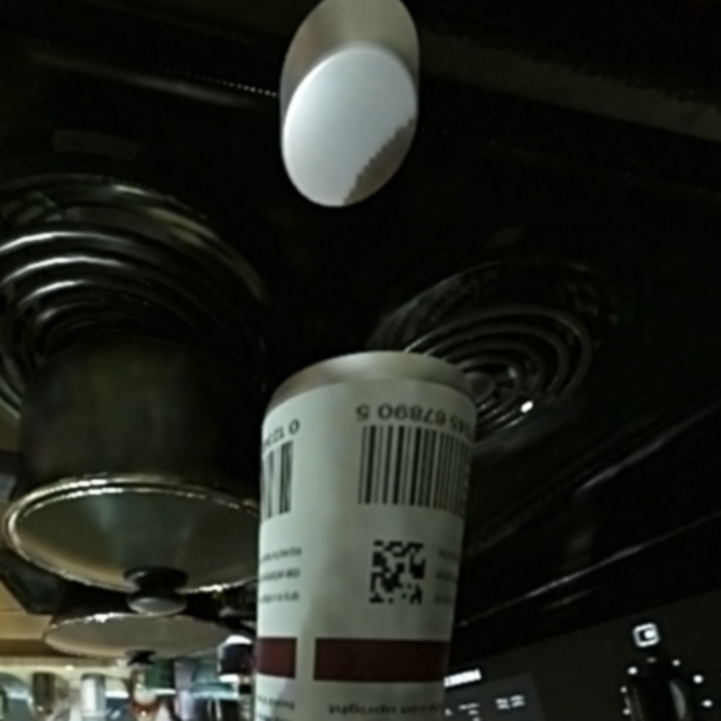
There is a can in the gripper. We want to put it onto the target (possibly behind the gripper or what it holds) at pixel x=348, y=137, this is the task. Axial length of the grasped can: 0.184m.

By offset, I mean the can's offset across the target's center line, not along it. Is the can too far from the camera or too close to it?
Too far from the camera, by 32.1 mm.
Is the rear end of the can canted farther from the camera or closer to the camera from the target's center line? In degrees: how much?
farther, 12.1 deg
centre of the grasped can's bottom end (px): [367, 403]
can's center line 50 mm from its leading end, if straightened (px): [371, 598]
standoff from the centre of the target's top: 30.4 mm
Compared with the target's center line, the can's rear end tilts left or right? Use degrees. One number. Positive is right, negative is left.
-5.6
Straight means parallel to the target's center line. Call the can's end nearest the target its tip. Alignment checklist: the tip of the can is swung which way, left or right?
right
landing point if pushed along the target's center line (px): [364, 282]
